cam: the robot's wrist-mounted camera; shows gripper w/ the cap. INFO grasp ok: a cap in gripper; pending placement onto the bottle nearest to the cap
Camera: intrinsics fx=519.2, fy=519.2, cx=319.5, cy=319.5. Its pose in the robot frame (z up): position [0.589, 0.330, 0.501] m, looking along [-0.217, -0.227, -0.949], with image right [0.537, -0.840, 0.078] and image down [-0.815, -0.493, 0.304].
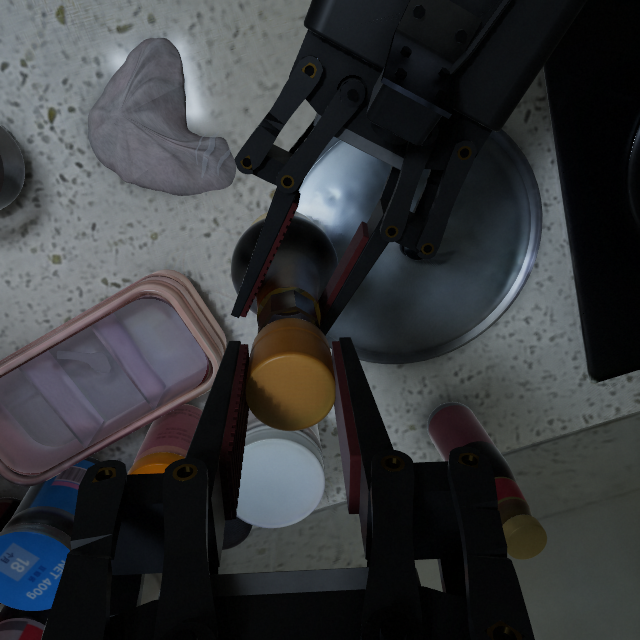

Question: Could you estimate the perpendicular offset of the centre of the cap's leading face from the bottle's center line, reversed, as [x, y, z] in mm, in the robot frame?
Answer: [3.5, 2.1, 0.0]
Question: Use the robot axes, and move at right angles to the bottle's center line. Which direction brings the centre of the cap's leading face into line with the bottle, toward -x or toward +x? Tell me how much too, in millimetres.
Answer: +x, 4 mm
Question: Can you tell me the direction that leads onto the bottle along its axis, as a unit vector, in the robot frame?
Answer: [0.00, 0.00, -1.00]
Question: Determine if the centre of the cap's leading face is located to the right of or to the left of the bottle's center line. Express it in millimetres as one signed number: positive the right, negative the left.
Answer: 0
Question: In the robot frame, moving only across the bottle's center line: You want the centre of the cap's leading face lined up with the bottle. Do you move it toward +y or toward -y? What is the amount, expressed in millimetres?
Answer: +y, 2 mm
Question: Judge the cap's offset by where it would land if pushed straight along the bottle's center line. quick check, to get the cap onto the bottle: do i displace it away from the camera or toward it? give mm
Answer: toward the camera, 4 mm
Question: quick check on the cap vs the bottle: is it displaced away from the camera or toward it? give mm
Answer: away from the camera, 4 mm
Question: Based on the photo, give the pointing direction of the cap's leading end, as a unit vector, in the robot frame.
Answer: [0.11, 0.04, -0.99]
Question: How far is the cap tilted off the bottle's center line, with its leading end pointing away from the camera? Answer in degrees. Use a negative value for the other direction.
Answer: -6
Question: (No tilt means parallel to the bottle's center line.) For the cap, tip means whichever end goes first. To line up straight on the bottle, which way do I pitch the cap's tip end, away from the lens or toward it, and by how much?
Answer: Away from the lens, 6°
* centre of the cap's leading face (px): (290, 353)
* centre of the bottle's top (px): (290, 338)
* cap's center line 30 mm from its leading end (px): (291, 391)
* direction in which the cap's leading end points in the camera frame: [-0.05, -0.41, 0.91]
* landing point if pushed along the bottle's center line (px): (290, 347)
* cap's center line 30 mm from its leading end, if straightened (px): (292, 383)
